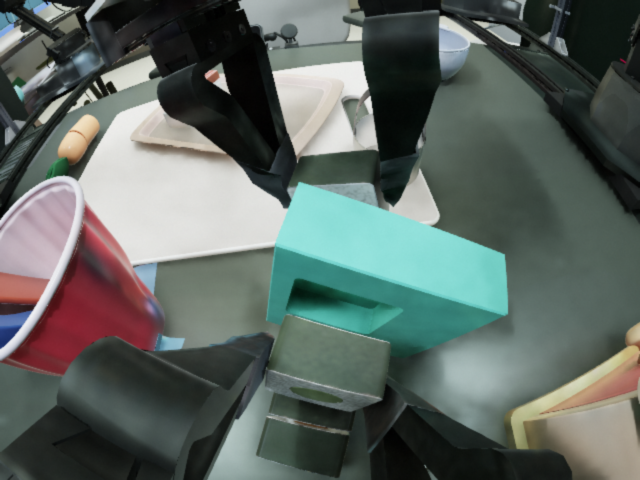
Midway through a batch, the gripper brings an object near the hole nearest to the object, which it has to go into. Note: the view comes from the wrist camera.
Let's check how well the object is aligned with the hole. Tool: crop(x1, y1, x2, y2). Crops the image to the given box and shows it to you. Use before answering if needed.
crop(210, 260, 420, 470)
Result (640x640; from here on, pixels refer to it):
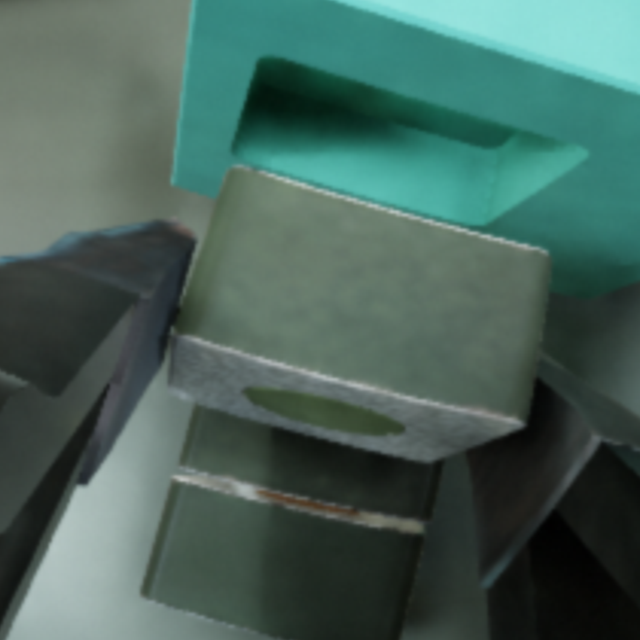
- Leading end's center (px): [363, 252]
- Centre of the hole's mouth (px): [389, 156]
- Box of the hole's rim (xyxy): [228, 50, 596, 228]
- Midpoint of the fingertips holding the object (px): [336, 331]
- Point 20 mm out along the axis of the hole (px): [353, 304]
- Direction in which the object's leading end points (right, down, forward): [0.23, -0.74, 0.63]
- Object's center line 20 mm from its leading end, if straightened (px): [323, 407]
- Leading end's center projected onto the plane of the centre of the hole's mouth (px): [386, 155]
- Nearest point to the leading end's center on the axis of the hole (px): [366, 253]
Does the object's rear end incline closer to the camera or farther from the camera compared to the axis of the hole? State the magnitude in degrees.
Closer, 7°
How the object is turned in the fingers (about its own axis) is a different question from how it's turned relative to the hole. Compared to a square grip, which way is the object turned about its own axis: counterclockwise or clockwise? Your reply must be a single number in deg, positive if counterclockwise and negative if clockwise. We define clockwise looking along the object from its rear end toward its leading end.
5
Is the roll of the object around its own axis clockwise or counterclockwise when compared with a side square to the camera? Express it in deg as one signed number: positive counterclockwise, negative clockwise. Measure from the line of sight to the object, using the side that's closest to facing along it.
-7
